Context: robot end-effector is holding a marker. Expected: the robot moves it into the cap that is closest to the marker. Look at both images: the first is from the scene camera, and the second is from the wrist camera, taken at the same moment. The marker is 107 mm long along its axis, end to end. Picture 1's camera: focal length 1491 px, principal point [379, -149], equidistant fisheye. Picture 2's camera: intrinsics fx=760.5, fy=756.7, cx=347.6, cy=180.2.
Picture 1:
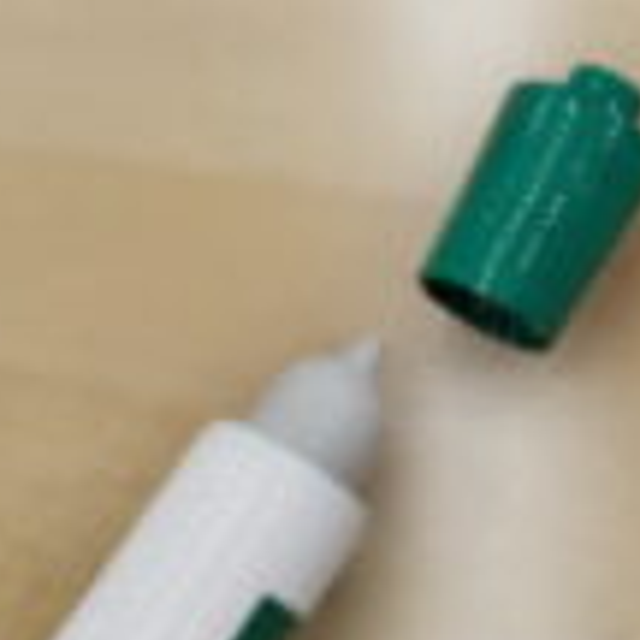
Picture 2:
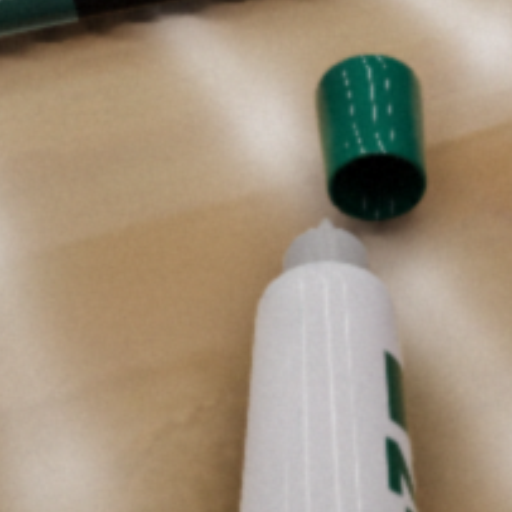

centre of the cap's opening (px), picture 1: [483, 315]
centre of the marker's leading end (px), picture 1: [378, 337]
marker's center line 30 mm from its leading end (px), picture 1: [204, 596]
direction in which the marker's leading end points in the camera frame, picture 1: [0.53, -0.70, 0.49]
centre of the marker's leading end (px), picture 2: [326, 221]
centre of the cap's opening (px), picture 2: [377, 188]
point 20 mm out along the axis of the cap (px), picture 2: [388, 296]
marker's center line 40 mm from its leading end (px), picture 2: [329, 491]
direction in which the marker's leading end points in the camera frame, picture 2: [-0.03, -0.65, 0.76]
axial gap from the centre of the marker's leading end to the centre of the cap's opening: 7 mm
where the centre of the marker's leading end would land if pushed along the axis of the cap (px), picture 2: [325, 188]
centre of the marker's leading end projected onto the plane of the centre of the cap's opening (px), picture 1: [413, 280]
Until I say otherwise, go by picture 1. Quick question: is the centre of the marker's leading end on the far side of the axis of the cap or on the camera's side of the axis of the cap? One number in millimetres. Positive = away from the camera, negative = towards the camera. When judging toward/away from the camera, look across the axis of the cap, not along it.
+2
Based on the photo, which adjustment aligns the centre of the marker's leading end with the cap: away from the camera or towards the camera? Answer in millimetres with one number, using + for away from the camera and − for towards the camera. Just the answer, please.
-2
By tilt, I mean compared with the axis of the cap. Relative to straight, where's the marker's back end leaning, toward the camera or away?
It's leaning toward the camera.
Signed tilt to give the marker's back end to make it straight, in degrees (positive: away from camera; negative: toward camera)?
+3.8°
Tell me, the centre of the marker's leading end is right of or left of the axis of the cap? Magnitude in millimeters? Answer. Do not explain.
left, 8 mm
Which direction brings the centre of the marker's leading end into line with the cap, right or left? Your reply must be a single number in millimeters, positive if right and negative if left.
+8
